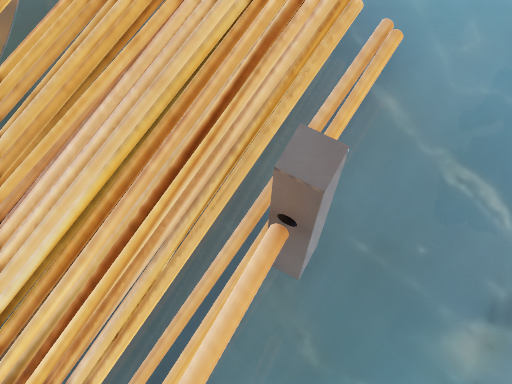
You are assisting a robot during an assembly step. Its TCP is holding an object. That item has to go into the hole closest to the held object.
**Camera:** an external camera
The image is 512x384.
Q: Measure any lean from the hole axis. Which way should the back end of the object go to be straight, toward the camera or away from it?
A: Away from the camera, by 13°.
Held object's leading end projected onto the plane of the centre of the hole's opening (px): [285, 220]
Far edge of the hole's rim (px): [285, 223]
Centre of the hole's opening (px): [287, 220]
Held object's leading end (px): [280, 229]
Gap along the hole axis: 4 mm
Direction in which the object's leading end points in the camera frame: [0.44, -0.69, 0.57]
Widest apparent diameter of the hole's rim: 23 px
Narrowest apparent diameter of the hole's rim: 8 px
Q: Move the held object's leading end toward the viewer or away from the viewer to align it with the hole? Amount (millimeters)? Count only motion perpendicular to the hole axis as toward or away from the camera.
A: Toward, 1 mm
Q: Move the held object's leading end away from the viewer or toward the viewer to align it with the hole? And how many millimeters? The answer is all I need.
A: Toward, 1 mm
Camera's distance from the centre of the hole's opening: 21.5 cm
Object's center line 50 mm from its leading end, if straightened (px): [207, 359]
